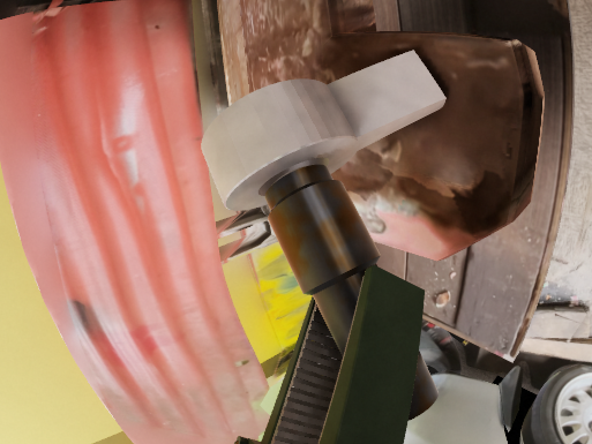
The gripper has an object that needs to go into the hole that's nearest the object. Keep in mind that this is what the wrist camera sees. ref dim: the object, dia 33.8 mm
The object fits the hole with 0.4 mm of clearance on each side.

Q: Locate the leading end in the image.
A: (294, 180)
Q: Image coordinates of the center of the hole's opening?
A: (294, 177)
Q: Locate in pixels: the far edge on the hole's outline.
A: (297, 185)
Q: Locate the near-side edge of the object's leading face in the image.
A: (289, 168)
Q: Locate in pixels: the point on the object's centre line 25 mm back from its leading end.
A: (321, 232)
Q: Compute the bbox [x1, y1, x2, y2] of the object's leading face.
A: [264, 161, 323, 197]
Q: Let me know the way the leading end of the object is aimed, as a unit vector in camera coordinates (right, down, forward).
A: [-0.44, -0.88, 0.21]
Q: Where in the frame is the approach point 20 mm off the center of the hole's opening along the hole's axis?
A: (313, 217)
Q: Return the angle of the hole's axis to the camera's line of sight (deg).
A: 75.5
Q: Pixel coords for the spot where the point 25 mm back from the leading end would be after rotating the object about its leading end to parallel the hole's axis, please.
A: (320, 233)
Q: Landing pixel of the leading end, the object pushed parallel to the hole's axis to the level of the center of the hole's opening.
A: (291, 174)
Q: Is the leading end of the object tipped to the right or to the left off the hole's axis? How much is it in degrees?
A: 0.9 degrees left
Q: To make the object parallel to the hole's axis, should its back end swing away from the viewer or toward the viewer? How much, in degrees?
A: 6.8 degrees away
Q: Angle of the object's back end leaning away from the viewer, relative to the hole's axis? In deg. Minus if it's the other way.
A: -6.8
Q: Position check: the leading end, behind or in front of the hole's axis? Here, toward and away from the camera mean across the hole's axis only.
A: in front
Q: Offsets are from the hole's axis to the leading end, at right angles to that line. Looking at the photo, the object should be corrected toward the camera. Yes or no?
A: No
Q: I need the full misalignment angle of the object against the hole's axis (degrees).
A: 6.9
